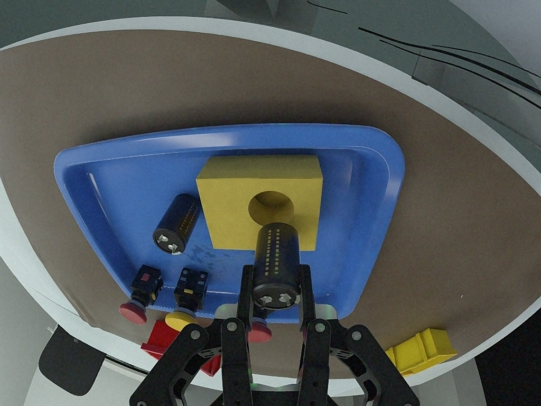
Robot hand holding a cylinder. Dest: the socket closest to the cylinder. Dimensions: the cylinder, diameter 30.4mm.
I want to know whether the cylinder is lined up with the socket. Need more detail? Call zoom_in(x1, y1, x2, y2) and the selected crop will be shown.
zoom_in(200, 180, 380, 360)
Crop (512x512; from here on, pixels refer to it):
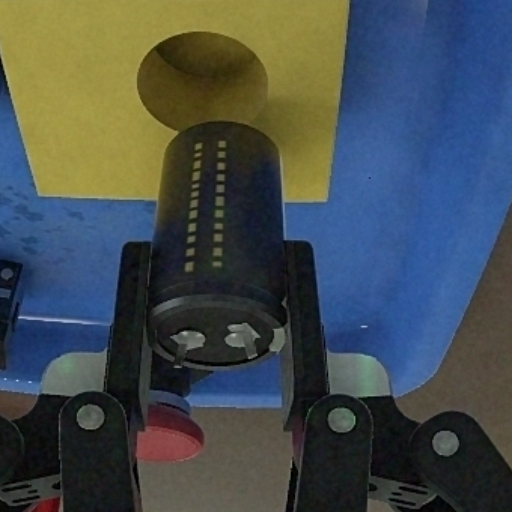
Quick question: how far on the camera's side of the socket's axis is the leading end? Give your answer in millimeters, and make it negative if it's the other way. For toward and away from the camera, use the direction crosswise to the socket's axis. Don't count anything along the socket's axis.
-15
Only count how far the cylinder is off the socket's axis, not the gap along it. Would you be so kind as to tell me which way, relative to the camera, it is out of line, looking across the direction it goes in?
Away from the camera
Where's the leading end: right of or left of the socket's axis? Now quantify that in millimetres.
Right, 6 mm
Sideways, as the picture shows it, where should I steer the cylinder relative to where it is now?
Further left
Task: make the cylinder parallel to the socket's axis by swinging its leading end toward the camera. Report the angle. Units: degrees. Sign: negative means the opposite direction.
0
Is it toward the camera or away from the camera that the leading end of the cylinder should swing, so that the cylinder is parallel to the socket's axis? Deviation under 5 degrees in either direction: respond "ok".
ok
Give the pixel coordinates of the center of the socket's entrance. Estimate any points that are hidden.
(202, 87)
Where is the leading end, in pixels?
(222, 163)
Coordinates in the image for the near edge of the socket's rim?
(205, 31)
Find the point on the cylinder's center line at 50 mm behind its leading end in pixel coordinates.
(215, 330)
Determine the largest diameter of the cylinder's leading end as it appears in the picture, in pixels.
118 px
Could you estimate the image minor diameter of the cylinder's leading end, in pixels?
84 px
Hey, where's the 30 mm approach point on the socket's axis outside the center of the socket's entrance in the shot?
(194, 169)
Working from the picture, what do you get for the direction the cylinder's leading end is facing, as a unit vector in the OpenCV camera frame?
[0.05, -0.59, 0.81]
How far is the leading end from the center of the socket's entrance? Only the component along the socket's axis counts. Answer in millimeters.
12 mm
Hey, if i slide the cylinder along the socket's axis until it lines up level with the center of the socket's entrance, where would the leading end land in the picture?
(224, 131)
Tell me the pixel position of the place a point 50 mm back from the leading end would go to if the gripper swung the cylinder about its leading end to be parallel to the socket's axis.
(213, 330)
